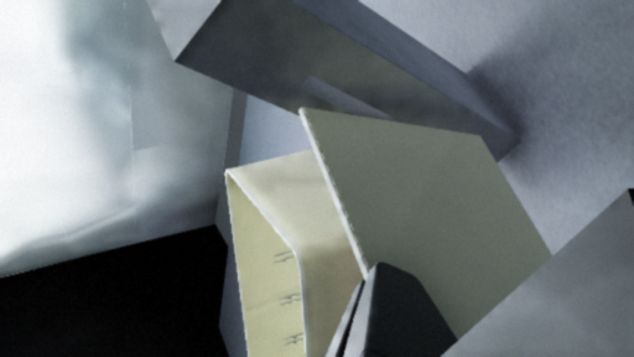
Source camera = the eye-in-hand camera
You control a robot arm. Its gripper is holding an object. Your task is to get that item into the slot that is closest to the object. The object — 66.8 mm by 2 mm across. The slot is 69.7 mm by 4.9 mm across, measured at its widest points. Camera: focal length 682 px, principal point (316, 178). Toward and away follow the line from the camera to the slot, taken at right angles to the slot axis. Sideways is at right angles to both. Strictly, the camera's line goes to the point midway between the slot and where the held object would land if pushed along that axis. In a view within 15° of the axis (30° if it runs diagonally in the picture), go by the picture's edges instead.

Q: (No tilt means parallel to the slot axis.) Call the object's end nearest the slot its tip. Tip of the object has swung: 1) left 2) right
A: 2

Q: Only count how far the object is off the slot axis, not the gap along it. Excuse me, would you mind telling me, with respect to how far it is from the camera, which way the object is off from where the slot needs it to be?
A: Too near the camera

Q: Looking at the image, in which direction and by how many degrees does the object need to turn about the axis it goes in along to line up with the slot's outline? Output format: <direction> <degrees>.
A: clockwise 18

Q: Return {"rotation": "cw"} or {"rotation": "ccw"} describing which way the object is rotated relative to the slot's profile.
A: {"rotation": "ccw"}

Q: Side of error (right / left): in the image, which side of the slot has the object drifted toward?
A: Right

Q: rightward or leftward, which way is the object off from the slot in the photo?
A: rightward
